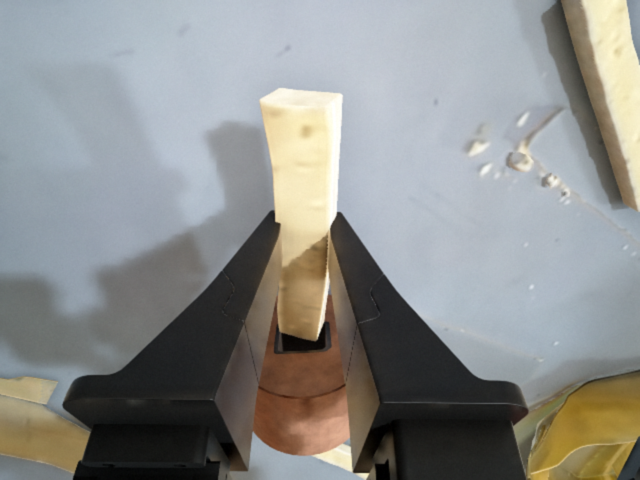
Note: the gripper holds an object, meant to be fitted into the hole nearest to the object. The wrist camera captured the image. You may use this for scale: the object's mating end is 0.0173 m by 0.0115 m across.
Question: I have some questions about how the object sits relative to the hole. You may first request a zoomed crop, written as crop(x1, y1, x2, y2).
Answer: crop(180, 170, 430, 420)
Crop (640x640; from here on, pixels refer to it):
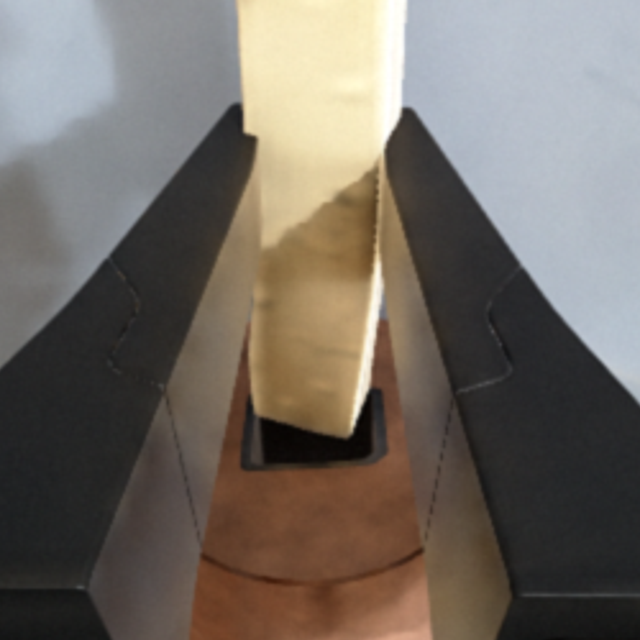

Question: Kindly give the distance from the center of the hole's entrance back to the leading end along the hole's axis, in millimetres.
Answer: 5 mm

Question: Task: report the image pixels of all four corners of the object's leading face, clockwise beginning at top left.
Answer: (278, 362), (370, 386), (349, 446), (253, 419)

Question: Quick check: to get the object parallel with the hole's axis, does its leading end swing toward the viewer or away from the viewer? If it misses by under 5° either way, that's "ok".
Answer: Toward

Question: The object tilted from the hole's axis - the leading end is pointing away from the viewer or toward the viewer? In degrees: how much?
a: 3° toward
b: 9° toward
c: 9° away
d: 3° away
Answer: c

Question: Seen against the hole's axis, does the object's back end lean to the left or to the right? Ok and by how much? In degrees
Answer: Right, 1°

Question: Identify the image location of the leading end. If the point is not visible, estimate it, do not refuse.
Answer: (312, 402)

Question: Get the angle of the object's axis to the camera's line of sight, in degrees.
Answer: 34°

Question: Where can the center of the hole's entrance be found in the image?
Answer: (313, 428)

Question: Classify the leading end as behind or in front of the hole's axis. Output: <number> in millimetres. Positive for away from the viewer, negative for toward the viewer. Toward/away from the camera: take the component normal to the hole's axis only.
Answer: 1

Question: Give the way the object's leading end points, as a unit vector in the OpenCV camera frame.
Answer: [-0.03, 0.71, 0.70]

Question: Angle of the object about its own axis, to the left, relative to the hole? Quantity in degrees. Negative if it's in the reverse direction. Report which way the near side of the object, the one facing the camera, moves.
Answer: 20

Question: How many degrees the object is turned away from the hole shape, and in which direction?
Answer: 20° clockwise

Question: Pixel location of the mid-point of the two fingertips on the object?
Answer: (325, 122)

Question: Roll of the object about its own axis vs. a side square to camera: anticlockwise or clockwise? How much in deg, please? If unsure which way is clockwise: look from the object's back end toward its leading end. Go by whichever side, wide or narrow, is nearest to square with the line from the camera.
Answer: Clockwise, 19°

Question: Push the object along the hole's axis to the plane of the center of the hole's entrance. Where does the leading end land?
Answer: (313, 424)

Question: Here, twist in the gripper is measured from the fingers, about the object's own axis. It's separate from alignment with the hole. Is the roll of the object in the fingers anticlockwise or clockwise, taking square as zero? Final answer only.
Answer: Clockwise
